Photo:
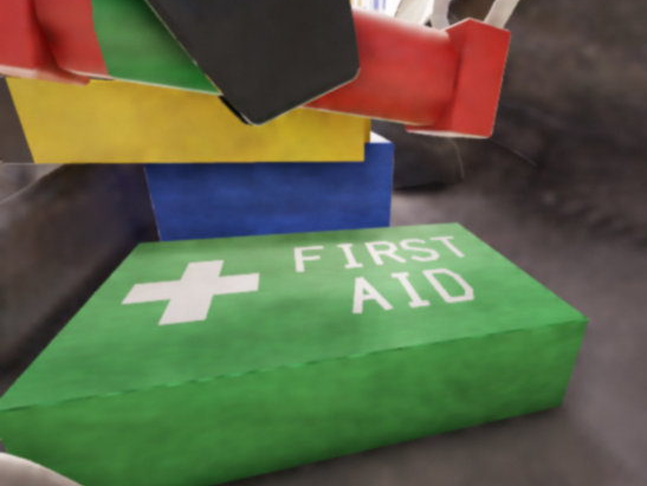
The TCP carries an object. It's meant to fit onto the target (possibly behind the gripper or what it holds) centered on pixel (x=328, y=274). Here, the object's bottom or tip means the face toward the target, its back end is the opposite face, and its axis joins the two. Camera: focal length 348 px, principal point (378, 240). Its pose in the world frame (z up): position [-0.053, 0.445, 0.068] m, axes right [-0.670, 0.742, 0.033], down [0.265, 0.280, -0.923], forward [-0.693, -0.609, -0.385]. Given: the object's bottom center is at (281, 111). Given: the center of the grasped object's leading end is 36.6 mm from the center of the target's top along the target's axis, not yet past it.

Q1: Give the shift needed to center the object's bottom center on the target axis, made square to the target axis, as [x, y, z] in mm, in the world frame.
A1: [-5.8, 6.3, 0.0]

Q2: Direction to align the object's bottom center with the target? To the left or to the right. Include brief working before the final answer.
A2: Bottom at (281, 111), target at (328, 274)
Gap along the axis ≈ 36.6 mm
Pushed straight on, it lands at (292, 273)
Its miss has a component of 35.7 px to the left
Scale that way ≈ 4.24 px/mm
Offset = 35.7 / 4.24 = 8.4 mm
Final answer: Right

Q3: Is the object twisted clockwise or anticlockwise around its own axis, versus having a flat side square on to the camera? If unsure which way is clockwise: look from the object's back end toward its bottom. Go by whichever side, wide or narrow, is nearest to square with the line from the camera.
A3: Anticlockwise

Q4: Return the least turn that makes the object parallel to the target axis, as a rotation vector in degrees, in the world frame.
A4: [-1, 9, 0]

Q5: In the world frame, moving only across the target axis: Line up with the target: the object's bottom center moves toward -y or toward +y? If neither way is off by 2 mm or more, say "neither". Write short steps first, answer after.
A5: Move to the right ≈ 8.4 mm, along [-0.80, 0.59, 0.00]
Move further from the camera ≈ -1.6 mm, along [-0.59, -0.80, 0.00]
y: 8.4 × 0.59 + -1.6 × -0.8 = 6.2 mm
Final answer: +y

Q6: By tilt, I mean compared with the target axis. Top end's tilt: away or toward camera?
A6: away

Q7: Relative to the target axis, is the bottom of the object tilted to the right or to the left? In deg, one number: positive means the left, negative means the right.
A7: +6

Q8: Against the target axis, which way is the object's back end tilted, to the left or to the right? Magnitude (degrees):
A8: Right, 6°

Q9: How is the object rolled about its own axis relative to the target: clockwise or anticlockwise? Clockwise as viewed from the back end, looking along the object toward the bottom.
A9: Anticlockwise
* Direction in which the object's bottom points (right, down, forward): [-0.11, 0.96, 0.26]
